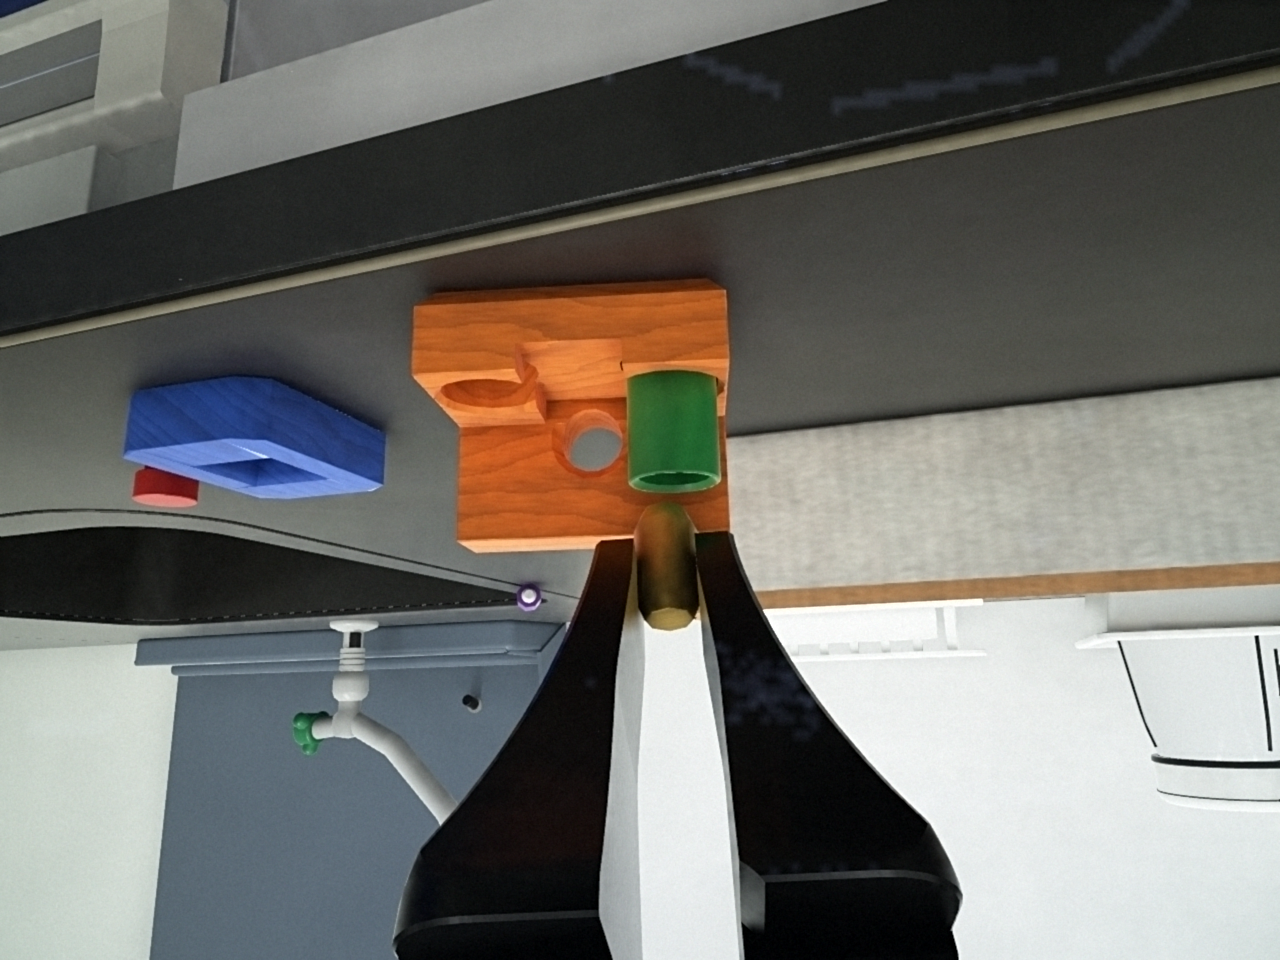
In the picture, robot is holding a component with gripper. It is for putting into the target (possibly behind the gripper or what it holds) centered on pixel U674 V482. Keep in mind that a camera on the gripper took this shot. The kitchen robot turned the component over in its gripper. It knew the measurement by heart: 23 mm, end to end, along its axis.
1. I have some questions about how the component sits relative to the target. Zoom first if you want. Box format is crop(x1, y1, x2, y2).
crop(500, 410, 780, 690)
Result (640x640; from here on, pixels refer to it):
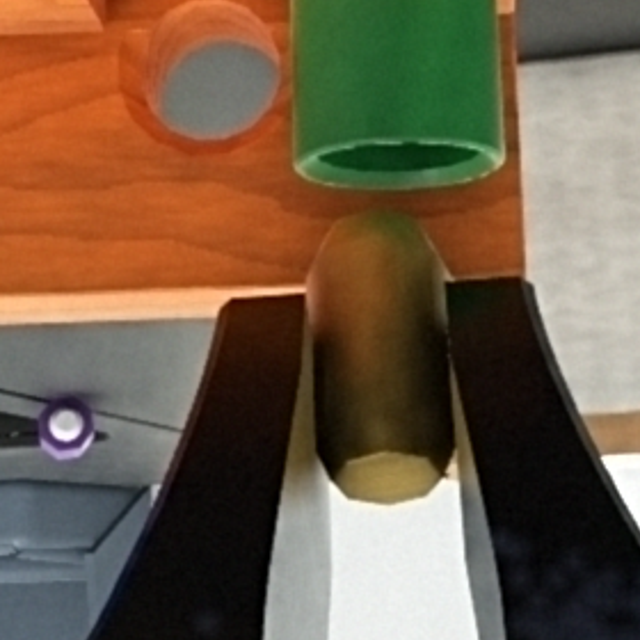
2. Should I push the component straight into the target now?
Not yet. Swing the component's tail end 24° to the far side, pivoting on its leading end. Move the component 0.0022 m right and 0.0016 m to the far side. Then guide it straight in.
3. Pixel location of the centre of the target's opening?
x=398, y=166
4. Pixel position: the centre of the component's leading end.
x=375, y=237
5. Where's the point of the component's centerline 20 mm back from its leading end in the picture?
x=385, y=447
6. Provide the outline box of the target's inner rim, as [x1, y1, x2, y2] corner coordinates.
[309, 144, 487, 186]
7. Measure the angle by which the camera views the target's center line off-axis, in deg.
77°
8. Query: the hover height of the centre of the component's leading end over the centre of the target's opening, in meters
0.0065 m
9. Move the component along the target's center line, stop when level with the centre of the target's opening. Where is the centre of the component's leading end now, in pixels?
x=373, y=162
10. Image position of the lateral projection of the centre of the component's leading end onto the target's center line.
x=401, y=240
